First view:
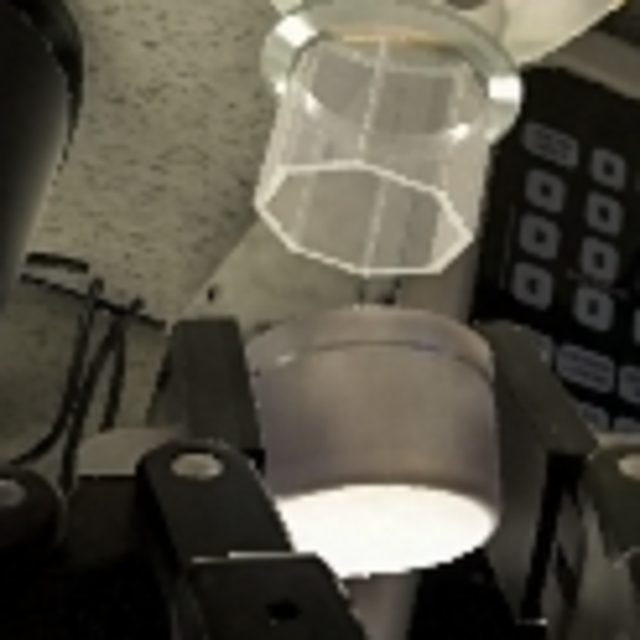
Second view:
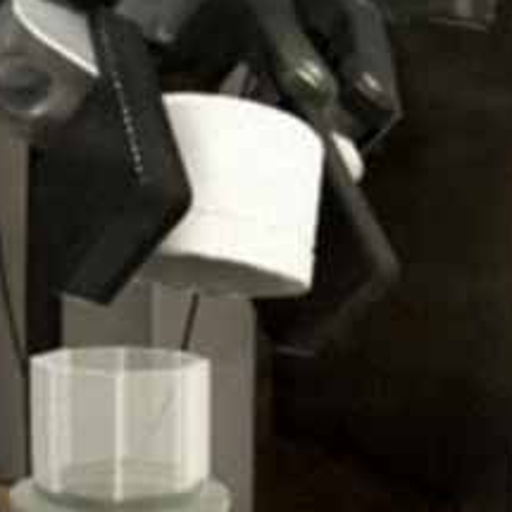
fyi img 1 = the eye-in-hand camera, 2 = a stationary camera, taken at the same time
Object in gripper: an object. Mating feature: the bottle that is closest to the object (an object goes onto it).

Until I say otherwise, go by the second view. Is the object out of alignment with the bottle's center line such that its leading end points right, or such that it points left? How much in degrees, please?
8.8 deg left
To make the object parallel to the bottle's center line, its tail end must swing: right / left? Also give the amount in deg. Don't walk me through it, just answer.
8.8 deg left
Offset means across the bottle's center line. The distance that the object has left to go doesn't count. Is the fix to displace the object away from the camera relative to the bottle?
Yes
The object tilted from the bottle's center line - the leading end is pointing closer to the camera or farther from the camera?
Closer
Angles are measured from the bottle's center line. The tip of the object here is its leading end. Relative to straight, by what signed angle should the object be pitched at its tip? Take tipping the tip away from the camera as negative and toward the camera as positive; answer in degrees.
-10.9°
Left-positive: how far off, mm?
-11 mm
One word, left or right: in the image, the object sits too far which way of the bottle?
right
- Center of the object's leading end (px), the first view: (361, 366)
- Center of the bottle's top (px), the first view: (361, 222)
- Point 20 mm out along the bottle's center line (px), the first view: (327, 374)
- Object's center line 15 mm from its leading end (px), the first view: (367, 480)
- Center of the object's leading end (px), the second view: (195, 279)
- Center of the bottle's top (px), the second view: (119, 359)
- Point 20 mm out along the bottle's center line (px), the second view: (121, 223)
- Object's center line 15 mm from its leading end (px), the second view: (213, 175)
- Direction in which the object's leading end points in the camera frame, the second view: [-0.14, 0.97, -0.21]
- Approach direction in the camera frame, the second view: [-0.02, 1.00, 0.00]
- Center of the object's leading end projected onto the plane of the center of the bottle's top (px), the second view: (194, 368)
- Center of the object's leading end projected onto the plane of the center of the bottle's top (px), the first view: (380, 277)
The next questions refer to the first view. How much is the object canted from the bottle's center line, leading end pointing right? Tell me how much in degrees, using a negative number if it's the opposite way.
-13.7
